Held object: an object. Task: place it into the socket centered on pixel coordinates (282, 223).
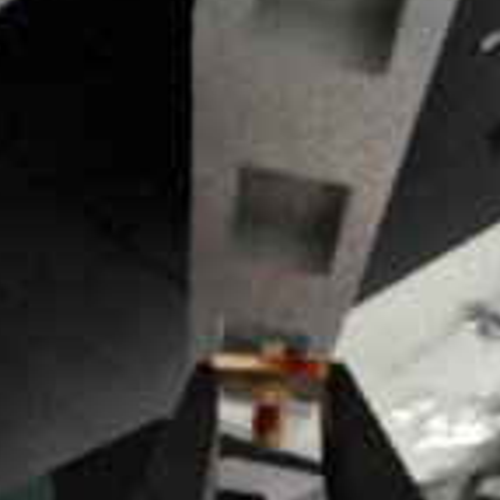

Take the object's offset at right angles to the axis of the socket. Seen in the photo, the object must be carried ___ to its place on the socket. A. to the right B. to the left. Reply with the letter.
B
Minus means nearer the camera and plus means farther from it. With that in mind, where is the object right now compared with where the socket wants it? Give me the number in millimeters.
+18 mm
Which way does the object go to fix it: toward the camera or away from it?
Toward the camera, 18 mm.
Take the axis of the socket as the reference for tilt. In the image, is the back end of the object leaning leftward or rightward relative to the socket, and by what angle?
Rightward, 8°
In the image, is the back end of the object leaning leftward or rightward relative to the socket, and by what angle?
Rightward, 8°
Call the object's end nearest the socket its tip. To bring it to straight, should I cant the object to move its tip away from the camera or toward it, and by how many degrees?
Tip away from the camera, 15°
